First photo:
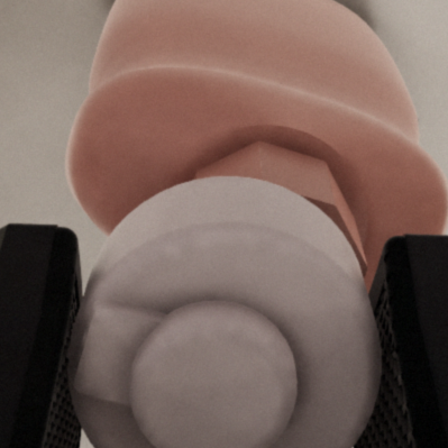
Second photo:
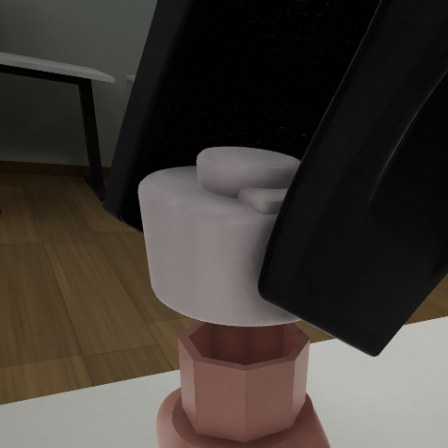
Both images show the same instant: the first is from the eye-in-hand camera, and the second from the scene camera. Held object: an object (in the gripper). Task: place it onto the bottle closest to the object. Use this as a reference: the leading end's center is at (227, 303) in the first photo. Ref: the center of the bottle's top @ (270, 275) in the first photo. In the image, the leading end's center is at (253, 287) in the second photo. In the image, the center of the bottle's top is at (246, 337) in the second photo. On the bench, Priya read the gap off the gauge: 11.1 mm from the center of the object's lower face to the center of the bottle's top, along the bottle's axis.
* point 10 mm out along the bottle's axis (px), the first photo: (274, 321)
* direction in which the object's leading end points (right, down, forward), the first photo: [-0.08, -0.27, 0.96]
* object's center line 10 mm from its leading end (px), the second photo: (251, 219)
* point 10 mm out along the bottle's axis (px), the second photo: (247, 280)
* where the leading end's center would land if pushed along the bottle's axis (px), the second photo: (251, 352)
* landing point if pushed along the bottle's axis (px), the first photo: (228, 253)
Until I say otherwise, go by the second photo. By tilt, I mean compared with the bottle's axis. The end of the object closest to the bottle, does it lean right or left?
It leans right.
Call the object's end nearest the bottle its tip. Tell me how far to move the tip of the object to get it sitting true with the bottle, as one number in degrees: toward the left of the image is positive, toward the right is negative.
2°
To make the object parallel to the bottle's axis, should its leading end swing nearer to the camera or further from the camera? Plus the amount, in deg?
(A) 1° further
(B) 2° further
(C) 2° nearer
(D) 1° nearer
C
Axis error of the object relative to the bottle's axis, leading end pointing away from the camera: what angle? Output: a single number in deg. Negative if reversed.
2
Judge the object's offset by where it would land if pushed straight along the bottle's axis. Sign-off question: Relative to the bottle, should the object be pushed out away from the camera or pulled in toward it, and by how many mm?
Out away from the camera, 5 mm
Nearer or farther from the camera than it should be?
nearer
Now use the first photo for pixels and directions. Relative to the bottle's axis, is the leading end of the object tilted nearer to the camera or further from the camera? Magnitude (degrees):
3° further
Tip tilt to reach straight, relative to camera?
3° toward the camera.
